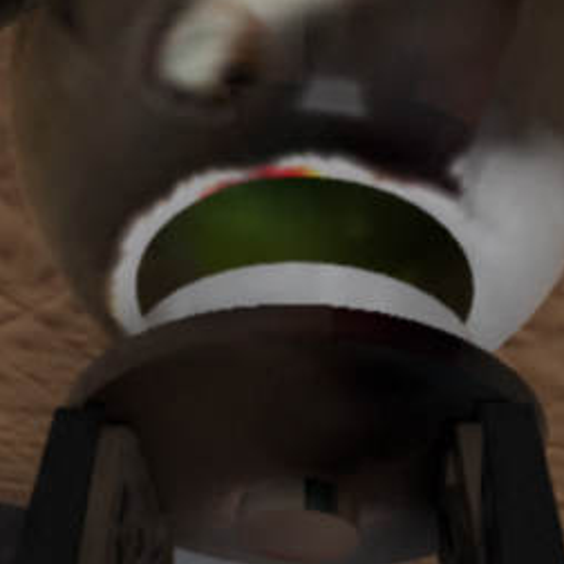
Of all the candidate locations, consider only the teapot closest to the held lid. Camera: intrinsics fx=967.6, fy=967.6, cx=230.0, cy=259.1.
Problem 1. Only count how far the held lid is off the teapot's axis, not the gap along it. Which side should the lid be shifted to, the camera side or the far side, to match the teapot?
The far side, 6.8 mm.
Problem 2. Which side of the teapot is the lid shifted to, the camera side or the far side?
The camera side, 6.8 mm.
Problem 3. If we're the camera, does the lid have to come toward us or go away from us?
away from us
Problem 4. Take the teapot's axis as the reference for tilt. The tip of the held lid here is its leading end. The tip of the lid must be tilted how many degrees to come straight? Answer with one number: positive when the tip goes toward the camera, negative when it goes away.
-3°
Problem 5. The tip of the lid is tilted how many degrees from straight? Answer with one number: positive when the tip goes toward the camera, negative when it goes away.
+3°
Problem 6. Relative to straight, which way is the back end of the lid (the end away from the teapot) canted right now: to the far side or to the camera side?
Far side
